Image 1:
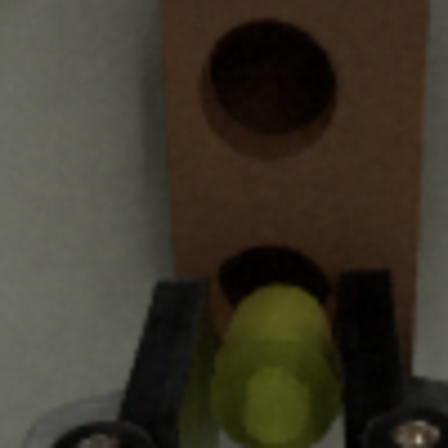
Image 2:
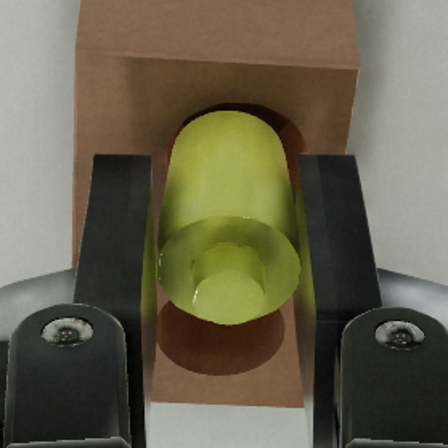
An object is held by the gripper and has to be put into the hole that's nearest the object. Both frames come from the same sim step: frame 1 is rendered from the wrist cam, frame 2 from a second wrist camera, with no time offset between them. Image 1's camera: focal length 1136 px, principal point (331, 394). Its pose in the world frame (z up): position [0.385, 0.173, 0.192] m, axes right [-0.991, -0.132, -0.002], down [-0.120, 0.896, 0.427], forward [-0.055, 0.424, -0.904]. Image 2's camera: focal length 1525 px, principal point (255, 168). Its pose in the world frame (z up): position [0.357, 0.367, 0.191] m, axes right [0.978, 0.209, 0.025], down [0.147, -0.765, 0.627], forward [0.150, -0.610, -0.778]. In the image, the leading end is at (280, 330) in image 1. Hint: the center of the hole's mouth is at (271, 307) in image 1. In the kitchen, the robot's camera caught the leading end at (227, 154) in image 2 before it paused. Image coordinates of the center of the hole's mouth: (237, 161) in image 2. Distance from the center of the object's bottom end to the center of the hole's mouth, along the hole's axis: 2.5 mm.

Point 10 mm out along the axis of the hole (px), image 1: (267, 331)
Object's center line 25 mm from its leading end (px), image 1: (274, 402)
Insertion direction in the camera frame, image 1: [0.00, -0.43, 0.90]
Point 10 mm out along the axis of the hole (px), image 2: (238, 207)
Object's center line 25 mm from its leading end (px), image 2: (228, 277)
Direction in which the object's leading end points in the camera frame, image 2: [-0.02, -0.62, 0.79]
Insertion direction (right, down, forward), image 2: [-0.02, -0.63, 0.78]
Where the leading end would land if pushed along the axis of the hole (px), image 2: (227, 143)
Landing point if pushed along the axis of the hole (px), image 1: (281, 324)
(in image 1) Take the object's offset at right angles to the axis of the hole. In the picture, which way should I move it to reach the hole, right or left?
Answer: left
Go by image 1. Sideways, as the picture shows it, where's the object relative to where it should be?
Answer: Too far right
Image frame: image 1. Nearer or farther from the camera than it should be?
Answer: farther
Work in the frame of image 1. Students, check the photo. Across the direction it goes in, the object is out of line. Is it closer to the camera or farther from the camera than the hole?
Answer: Farther
